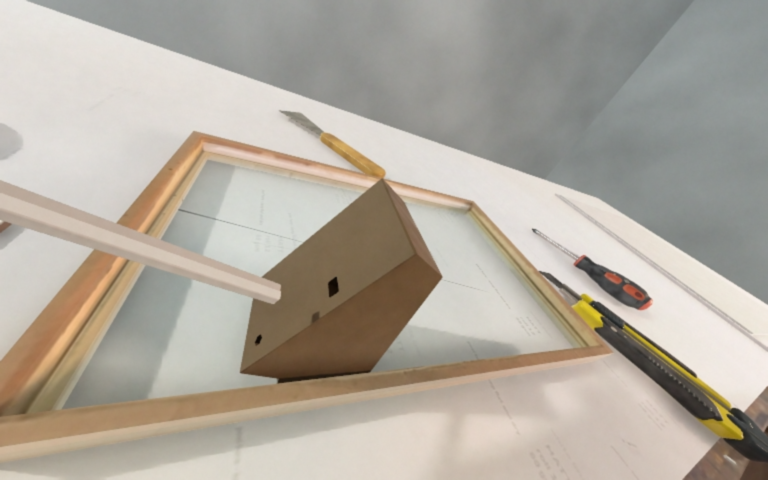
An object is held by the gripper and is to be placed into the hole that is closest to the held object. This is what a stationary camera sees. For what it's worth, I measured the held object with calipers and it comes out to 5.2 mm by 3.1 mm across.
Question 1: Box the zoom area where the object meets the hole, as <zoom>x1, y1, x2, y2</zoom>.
<zoom>180, 210, 360, 390</zoom>
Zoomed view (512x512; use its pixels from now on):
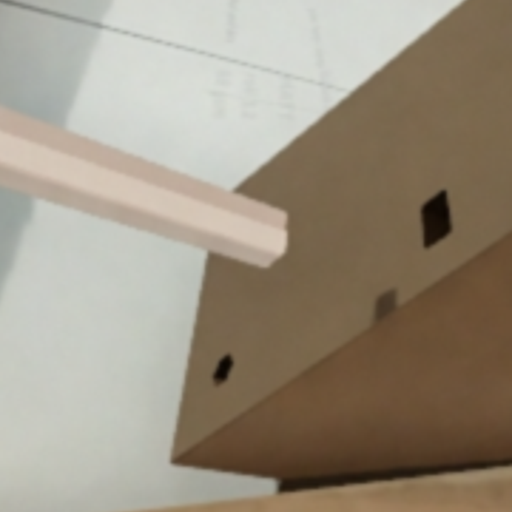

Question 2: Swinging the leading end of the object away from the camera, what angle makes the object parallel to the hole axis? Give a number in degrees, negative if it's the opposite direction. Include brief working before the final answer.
Leading end at (277, 239)
10 mm back along its center line: (175, 205)
If it were straight, that would be at (179, 200)
The difference has a component of 1.2 px farther from the camera
At about 4.07 px/mm, that's 1.2 / 4.07 = 0.3 mm
Its back end leans asin(0.3 / 10) = 2° that way, so its leading end points closer to the camera
=> 2

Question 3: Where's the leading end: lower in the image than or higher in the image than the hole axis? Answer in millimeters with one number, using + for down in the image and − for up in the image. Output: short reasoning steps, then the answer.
Leading end at (277, 239), hole at (435, 218)
Gap along the axis ≈ 14.4 mm
Pushed straight in, it lands at (390, 284)
Its miss has a component of 79.0 px down in the image
Scale that way ≈ 9.39 px/mm
Offset = 79.0 / 9.39 = 8.4 mm
=> 8.4

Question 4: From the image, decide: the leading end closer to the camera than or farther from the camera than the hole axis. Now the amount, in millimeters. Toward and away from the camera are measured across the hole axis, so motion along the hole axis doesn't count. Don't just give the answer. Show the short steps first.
Leading end at (277, 239), hole at (435, 218)
Gap along the axis ≈ 14.4 mm
Pushed straight in, it lands at (390, 284)
Its miss has a component of 11.4 px farther from the camera
Scale that way ≈ 5.3 px/mm
Offset = 11.4 / 5.3 = 2.2 mm
=> Farther, 2.2 mm

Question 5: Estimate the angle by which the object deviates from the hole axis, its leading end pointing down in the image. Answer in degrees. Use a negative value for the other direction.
-3
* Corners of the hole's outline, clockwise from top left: (420, 206), (446, 187), (452, 231), (424, 251)
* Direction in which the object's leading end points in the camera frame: [0.63, 0.45, 0.64]
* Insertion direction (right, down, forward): [0.59, 0.49, 0.65]
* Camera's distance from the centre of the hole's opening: 8.2 cm
